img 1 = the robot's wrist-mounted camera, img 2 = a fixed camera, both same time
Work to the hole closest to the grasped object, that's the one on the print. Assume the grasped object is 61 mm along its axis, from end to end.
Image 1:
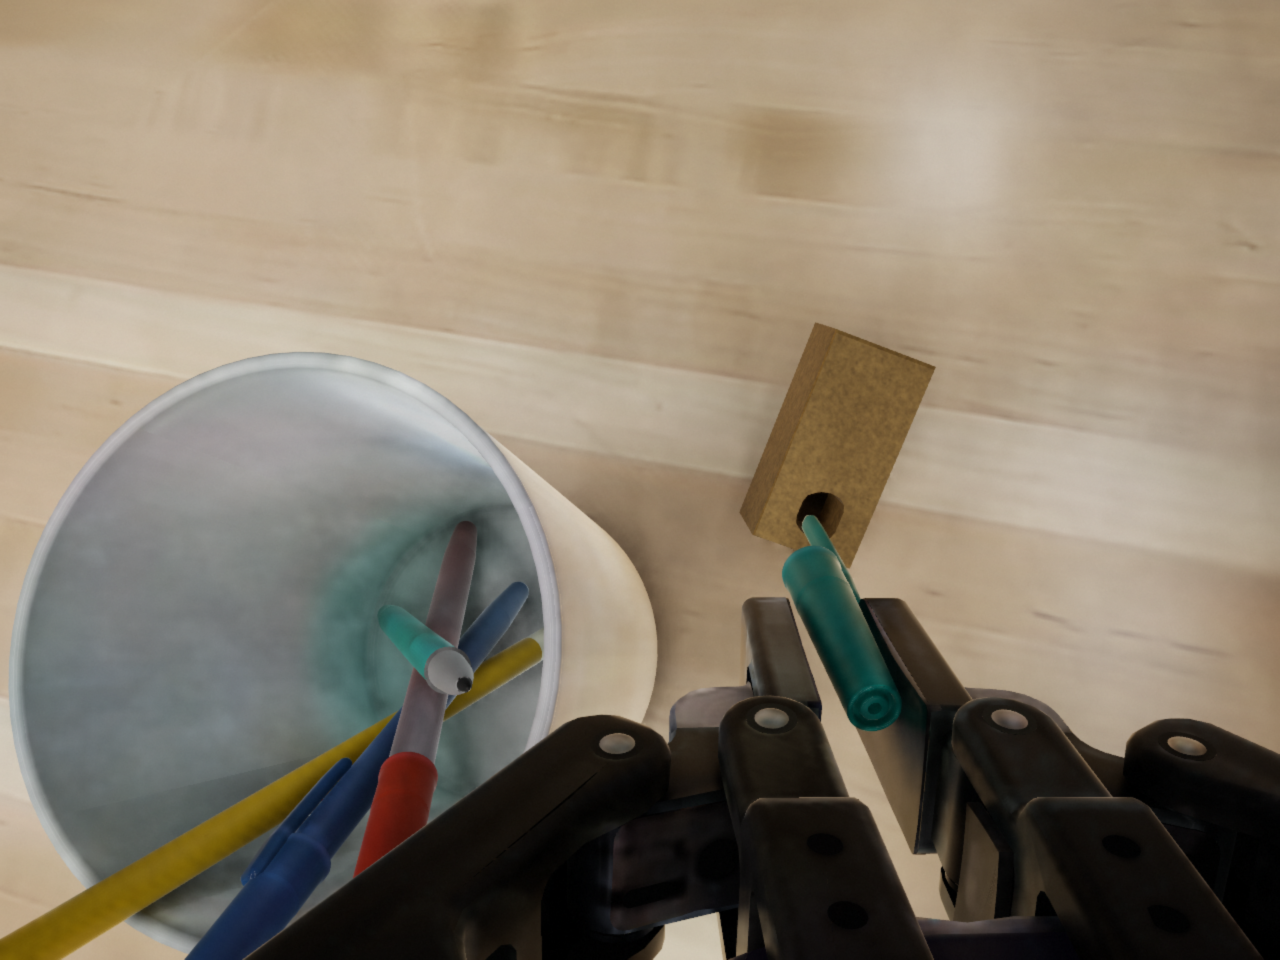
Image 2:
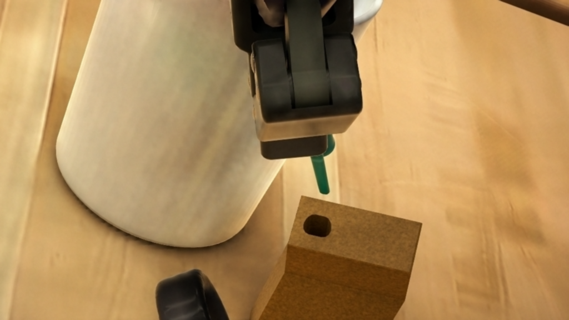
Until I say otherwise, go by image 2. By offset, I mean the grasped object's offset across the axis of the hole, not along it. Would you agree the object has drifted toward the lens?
No

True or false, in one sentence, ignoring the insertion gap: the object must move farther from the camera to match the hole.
False, it must not move farther from the camera.

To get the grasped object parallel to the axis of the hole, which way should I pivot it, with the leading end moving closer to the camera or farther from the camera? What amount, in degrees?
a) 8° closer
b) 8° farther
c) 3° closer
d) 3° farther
c

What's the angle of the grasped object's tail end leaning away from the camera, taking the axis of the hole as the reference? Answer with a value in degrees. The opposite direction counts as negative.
-3

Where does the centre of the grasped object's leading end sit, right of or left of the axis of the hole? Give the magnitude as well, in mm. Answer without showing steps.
right, 1 mm

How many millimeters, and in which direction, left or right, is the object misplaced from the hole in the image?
1 mm, right

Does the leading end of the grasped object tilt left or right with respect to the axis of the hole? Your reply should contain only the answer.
right
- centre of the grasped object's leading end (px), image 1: (808, 520)
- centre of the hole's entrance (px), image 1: (819, 515)
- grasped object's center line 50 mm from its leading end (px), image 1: (881, 669)
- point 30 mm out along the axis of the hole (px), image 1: (857, 558)
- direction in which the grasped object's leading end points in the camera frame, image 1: [-0.06, -0.40, 0.92]
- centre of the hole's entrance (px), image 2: (317, 225)
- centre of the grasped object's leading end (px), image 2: (325, 192)
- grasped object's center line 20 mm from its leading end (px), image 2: (318, 161)
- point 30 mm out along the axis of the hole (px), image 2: (324, 177)
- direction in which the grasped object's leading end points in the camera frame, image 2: [0.13, 0.54, 0.83]
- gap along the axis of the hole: 13 mm
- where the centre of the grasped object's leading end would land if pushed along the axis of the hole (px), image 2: (322, 212)
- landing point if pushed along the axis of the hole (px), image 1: (794, 504)

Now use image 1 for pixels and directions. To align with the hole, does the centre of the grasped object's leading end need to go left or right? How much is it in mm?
right, 5 mm

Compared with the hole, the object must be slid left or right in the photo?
Right
